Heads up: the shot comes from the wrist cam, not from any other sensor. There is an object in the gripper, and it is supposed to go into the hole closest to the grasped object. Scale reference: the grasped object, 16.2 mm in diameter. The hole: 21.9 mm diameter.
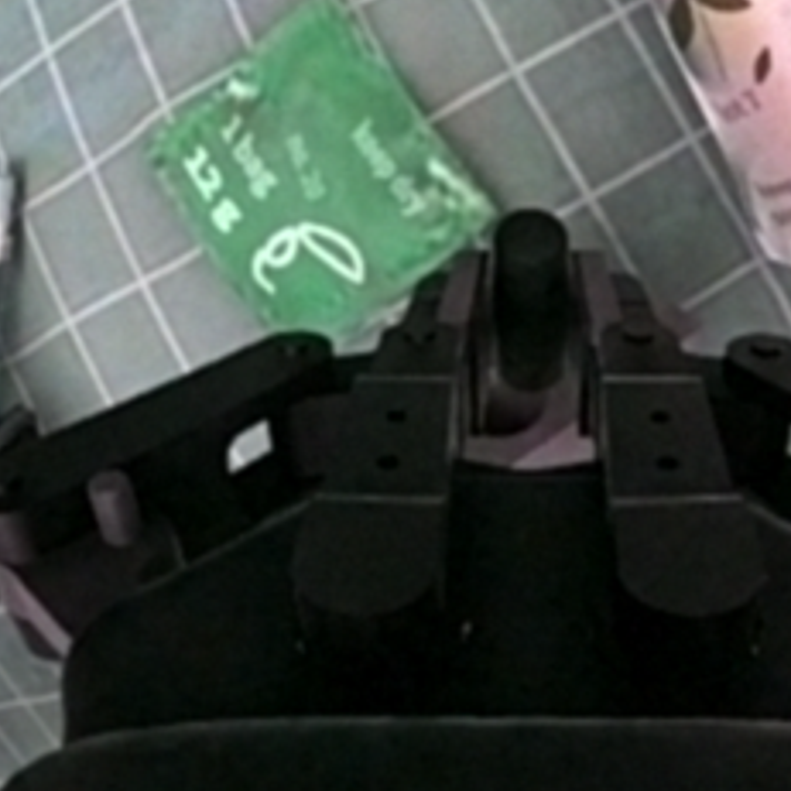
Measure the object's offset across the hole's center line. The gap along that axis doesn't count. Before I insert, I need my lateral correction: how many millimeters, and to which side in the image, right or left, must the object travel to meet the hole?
7.8 mm, left

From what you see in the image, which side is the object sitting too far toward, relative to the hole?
The right

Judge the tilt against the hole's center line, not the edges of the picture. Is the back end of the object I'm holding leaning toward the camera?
Yes.
